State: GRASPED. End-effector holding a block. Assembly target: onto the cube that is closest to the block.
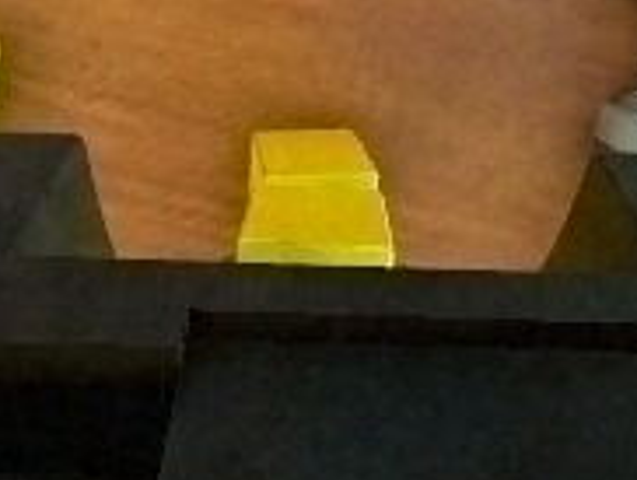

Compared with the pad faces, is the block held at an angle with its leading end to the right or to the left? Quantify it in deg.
Unclear from this view: somewhere between 4° left and 27° right. A closer look or another angle would help.
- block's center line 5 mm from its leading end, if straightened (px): (317, 261)
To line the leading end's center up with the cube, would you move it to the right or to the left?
right
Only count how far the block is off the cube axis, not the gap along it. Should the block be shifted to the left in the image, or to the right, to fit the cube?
It should be shifted to the right.
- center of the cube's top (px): (319, 233)
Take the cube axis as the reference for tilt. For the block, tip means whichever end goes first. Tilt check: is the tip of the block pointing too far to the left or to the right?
right
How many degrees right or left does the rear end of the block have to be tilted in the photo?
9° right.
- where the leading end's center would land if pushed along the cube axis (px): (309, 236)
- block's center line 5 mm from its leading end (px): (313, 259)
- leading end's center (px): (313, 249)
